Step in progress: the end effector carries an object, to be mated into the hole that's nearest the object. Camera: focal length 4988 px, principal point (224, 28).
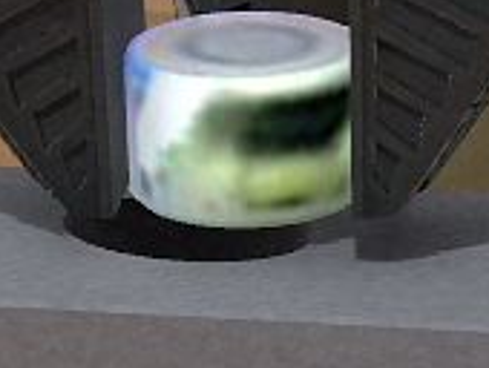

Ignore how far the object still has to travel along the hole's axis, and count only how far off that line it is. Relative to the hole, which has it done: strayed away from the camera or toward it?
away
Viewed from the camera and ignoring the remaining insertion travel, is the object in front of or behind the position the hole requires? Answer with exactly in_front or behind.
behind
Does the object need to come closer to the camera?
Yes.
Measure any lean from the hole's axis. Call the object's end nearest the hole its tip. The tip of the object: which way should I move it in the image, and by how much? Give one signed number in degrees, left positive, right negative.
4.5°
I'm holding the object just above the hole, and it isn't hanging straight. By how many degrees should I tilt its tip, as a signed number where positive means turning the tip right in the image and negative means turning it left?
-4.5°
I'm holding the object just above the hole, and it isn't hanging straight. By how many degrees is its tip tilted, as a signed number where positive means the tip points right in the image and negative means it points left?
4.5°
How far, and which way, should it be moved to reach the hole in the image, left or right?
5.6 mm left
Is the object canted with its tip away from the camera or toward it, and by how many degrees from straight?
Tip away from the camera, 4.1°
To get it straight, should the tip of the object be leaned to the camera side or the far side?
Lean it 4.1° to the camera side.
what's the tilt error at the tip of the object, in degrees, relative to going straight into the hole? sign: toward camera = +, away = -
-4.1°
